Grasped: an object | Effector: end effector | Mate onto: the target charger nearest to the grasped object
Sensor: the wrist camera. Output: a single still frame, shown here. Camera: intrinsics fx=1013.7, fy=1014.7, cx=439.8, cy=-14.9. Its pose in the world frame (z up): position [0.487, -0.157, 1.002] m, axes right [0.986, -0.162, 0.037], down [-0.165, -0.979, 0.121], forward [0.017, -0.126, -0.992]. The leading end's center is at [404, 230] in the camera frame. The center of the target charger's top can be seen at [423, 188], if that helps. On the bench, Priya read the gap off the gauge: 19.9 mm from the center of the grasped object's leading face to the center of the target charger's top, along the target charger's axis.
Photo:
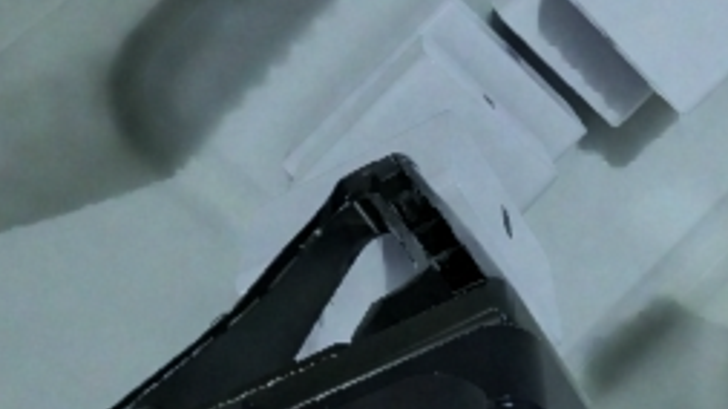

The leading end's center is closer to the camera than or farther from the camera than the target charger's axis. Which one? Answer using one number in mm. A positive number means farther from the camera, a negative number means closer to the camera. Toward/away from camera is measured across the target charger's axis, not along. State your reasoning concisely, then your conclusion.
Leading end at [404, 230], target charger at [423, 188]
Gap along the axis ≈ 19.9 mm
Pushed straight on, it lands at [404, 196]
Its miss has a component of 6.6 px farther from the camera
Scale that way ≈ 4.63 px/mm
Offset = 6.6 / 4.63 = 1.4 mm
So: 1.4

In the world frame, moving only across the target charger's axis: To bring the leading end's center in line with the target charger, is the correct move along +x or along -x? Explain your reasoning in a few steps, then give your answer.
Move right ≈ 4.2 mm, along [0.99, -0.13, 0.00]
Move farther from the camera ≈ -1.4 mm, along [-0.13, -0.99, 0.00]
x: 4.2 × 0.99 + -1.4 × -0.13 = 4.3 mm
So: +x

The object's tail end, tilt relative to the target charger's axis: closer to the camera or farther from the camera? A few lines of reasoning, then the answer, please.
Leading end at [404, 230]
10 mm back along its center line: [403, 262]
If it were straight, that would be at [404, 250]
The difference has a component of 12.6 px farther from the camera
At about 5.33 px/mm, that's 12.6 / 5.33 = 2.4 mm
Its tail end leans asin(2.4 / 10) = 14° that way, so its leading end points closer to the camera
So: farther

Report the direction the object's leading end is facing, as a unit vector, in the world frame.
[0.06, 0.23, -0.97]

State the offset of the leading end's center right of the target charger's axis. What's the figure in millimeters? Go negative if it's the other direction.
-4.2

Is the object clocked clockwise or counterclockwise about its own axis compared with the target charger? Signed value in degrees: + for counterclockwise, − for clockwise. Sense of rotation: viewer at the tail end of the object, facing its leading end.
-16

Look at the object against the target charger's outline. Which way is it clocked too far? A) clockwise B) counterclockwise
A

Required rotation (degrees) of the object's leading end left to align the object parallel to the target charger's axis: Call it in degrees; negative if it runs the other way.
2

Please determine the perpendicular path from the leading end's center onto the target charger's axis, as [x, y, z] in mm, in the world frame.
[4.4, 0.9, 0.0]

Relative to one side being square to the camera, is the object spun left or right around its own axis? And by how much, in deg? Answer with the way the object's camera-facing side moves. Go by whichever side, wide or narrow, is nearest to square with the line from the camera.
32° left
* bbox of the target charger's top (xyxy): [286, 53, 559, 319]
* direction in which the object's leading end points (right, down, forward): [-0.02, -0.35, 0.94]
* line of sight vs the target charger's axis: 18°
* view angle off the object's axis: 34°
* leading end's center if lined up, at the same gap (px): [426, 222]
